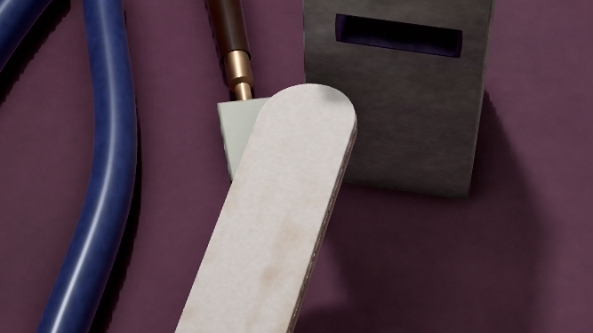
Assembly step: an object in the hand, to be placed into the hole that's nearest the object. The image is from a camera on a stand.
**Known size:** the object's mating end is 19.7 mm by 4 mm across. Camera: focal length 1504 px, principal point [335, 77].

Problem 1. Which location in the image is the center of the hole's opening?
[398, 35]
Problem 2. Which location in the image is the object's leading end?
[319, 89]
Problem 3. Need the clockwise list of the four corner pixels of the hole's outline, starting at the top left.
[340, 14], [458, 30], [455, 56], [340, 40]
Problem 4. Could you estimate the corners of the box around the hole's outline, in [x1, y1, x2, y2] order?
[340, 14, 458, 56]
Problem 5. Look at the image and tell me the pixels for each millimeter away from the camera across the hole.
3.3
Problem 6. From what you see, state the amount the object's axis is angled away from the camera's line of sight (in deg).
51.2
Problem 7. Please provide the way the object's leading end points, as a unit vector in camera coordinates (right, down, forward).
[0.25, -0.73, 0.64]
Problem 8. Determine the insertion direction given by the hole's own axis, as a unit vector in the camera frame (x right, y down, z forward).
[0.18, -0.76, 0.62]
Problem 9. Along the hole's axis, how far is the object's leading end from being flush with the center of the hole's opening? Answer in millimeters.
11.6 mm
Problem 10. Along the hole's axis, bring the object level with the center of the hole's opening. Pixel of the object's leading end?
[330, 46]
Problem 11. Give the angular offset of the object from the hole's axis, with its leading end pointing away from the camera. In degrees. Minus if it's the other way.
1.3
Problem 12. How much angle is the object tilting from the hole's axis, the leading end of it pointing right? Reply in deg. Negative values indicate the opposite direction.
4.8
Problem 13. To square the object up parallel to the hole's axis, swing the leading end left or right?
left
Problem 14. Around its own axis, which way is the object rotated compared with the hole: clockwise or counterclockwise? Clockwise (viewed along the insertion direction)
counterclockwise
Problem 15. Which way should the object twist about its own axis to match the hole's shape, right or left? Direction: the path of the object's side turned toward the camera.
right
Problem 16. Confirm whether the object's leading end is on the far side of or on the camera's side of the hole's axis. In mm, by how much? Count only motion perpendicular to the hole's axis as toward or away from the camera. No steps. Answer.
7.7 mm to the far side
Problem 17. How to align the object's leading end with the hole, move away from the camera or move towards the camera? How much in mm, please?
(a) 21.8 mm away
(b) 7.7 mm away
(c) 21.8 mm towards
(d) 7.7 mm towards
d
